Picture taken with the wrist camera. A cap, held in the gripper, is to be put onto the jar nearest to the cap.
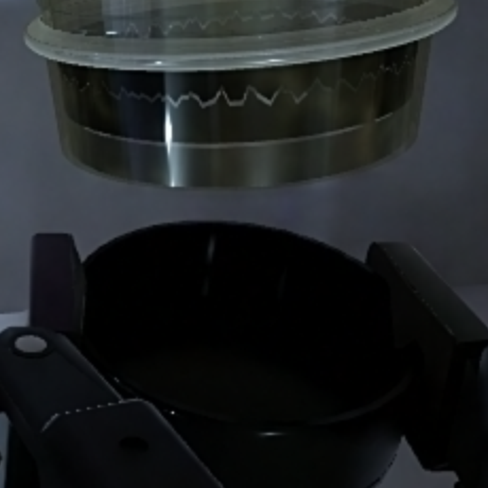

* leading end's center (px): [240, 307]
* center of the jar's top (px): [232, 132]
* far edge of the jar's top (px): [231, 88]
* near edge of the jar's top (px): [232, 192]
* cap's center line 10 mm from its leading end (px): [232, 358]
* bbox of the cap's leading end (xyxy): [65, 218, 426, 428]
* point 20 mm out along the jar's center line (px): [234, 261]
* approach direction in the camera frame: [-0.10, -0.92, -0.38]
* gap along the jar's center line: 29.0 mm
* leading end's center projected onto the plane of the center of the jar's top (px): [238, 126]
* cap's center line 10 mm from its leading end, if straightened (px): [241, 363]
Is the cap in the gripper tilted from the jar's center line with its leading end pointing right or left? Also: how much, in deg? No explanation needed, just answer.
9° right
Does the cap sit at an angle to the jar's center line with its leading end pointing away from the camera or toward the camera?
toward
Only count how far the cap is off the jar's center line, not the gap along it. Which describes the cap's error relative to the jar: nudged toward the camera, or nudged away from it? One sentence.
It's nudged away from the camera.
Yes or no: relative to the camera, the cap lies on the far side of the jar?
Yes
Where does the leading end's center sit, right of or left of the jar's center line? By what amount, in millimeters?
0.8 mm right
